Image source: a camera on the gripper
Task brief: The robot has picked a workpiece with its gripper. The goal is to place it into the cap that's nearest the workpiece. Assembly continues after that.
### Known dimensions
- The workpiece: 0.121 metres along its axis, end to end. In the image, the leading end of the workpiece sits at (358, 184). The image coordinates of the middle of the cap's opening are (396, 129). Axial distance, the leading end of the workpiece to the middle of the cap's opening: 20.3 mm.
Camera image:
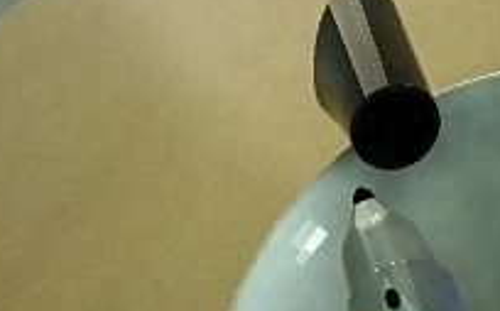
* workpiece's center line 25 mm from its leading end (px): (404, 307)
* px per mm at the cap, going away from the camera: 5.2
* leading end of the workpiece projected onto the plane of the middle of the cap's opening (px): (332, 109)

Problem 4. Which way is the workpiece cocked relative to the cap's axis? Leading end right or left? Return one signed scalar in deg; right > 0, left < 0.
-1

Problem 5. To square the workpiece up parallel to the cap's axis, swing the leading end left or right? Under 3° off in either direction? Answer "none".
none

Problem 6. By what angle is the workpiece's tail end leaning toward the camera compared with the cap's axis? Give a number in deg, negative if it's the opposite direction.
-4

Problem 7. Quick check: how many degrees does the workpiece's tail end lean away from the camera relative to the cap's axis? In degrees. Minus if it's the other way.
4

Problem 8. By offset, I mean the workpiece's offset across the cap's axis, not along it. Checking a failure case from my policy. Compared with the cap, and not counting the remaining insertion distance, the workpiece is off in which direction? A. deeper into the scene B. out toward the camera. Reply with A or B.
B

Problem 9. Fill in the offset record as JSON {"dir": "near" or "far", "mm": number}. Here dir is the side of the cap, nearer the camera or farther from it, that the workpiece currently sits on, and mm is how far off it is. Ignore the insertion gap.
{"dir": "near", "mm": 8}
